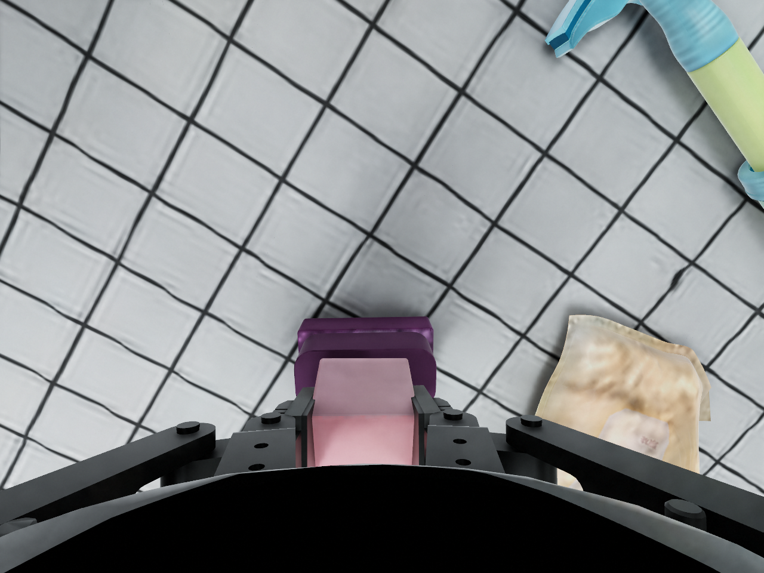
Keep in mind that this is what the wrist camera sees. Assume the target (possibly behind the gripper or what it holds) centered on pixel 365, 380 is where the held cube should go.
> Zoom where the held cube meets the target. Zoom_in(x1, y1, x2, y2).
zoom_in(220, 230, 510, 520)
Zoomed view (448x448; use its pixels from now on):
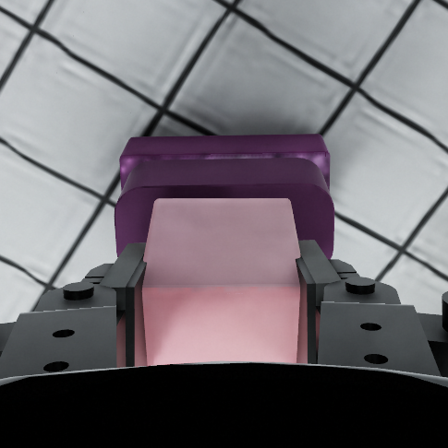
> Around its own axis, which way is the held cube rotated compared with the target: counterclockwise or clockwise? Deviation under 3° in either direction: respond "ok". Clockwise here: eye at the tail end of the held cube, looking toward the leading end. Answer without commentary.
ok
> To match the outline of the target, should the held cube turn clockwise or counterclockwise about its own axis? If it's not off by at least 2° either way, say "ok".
ok
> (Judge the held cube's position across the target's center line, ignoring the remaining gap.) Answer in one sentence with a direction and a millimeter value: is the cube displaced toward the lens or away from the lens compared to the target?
It is displaced 1.6 mm toward the lens.
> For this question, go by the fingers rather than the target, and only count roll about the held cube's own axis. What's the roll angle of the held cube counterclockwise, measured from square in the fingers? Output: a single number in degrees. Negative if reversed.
-1
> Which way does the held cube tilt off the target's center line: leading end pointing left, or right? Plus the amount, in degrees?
1° left
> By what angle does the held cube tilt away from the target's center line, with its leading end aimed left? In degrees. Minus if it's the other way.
1
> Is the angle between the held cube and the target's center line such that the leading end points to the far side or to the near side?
Near side
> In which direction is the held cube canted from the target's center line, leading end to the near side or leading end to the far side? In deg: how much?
8° to the near side
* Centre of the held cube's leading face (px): [222, 251]
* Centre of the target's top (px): [225, 232]
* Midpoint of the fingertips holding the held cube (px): [222, 292]
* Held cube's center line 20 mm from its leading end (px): [222, 307]
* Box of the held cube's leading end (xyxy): [154, 196, 290, 302]
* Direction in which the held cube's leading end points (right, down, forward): [-0.04, -0.37, 0.93]
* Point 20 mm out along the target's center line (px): [224, 272]
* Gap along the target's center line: 12.9 mm
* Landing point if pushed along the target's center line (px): [223, 227]
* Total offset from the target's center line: 1.7 mm
